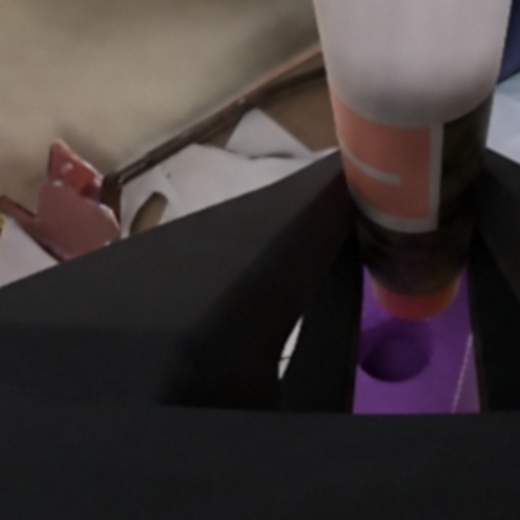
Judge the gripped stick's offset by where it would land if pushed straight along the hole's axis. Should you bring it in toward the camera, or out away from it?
In toward the camera

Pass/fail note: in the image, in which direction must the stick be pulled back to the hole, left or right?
Left

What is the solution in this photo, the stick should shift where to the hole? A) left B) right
A

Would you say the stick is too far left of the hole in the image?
No

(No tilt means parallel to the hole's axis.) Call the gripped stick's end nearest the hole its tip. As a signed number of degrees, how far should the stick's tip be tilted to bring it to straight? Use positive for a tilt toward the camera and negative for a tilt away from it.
+4°

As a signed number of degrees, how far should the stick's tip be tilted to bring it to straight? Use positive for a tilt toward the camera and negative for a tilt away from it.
+4°

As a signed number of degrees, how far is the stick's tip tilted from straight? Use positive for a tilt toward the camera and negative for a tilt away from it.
-4°
